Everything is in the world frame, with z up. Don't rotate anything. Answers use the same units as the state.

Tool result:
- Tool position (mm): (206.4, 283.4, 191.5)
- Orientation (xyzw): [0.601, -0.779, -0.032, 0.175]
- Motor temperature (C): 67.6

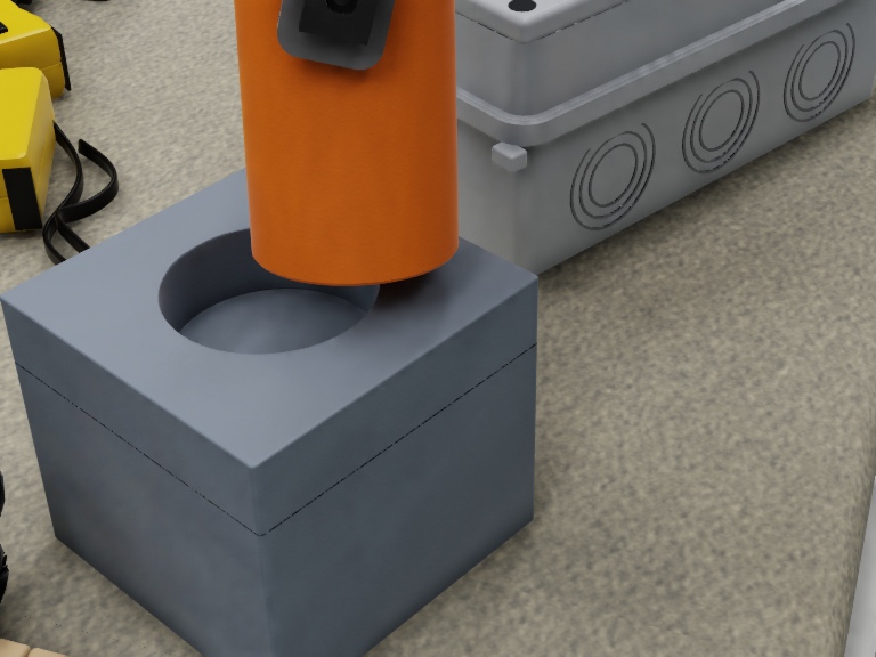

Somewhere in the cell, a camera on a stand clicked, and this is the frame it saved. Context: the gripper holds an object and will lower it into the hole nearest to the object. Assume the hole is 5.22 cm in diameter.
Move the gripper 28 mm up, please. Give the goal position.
(206.4, 283.4, 219.5)
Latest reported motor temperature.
67.6 C
